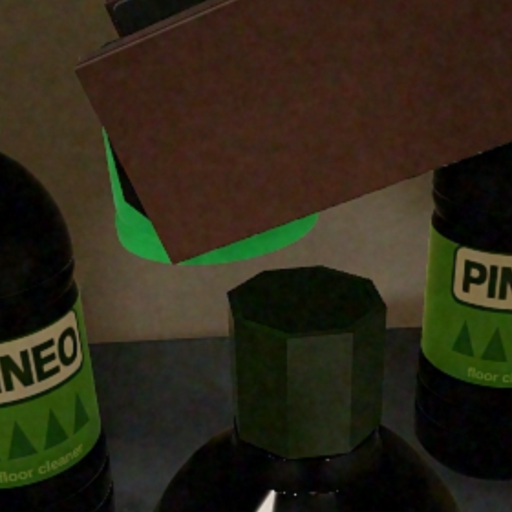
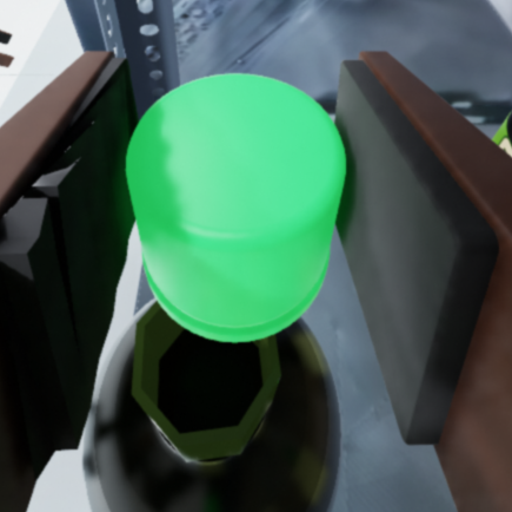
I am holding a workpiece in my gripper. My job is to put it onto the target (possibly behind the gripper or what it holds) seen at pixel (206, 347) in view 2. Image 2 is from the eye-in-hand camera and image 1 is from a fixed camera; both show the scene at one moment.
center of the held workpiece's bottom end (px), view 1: x=218, y=221
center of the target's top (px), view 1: x=304, y=299
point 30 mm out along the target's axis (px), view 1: x=302, y=101
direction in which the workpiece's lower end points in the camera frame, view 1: [0.10, 0.84, 0.54]
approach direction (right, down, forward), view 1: [0.04, 0.85, 0.53]
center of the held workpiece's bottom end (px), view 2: x=236, y=240
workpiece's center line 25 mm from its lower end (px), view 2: x=236, y=140
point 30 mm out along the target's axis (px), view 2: x=196, y=271
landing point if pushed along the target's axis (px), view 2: x=235, y=268
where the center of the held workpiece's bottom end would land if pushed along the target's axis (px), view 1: x=222, y=289
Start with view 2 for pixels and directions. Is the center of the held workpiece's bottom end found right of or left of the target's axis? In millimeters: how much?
right, 5.6 mm
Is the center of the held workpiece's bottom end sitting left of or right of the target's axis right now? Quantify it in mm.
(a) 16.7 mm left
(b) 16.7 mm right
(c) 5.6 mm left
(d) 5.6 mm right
d
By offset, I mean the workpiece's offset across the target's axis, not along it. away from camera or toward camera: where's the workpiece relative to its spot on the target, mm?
away from camera, 12.1 mm
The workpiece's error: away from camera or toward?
Away from the camera.
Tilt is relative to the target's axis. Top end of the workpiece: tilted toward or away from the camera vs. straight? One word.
away
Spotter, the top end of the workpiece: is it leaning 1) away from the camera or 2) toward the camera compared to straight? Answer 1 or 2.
1
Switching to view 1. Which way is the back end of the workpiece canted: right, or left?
It's canted left.
